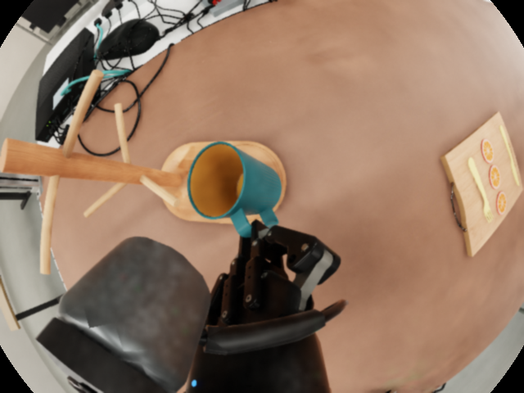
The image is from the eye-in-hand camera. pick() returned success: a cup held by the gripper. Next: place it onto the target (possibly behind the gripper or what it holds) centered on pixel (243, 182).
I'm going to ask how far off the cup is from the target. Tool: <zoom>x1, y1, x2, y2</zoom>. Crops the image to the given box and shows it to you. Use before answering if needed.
<zoom>180, 100, 370, 290</zoom>
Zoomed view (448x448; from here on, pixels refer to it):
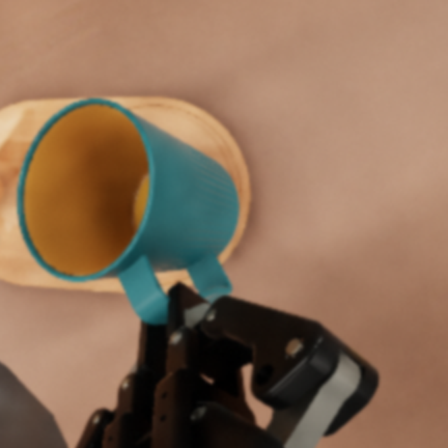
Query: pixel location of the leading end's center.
(187, 211)
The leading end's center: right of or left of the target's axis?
Right
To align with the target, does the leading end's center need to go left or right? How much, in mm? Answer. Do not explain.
Left, 28.5 mm
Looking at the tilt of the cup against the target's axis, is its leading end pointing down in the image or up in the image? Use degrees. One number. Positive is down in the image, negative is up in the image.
4.1
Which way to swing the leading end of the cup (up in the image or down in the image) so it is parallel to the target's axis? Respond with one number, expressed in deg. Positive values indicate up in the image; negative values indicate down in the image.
4.1
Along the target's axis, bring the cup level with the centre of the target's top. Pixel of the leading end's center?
(192, 212)
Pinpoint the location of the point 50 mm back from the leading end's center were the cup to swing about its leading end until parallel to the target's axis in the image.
(176, 207)
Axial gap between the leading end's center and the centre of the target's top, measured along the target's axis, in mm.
Can't tell exactly when looking along the axis: about 8 to 42 mm. A look from the side would settle it.
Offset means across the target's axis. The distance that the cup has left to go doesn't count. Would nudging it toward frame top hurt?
No
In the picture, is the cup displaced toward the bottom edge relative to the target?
Yes
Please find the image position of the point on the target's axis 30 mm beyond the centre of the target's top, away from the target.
(139, 190)
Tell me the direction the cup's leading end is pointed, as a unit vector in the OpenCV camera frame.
[0.49, 0.07, 0.87]
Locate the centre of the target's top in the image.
(149, 194)
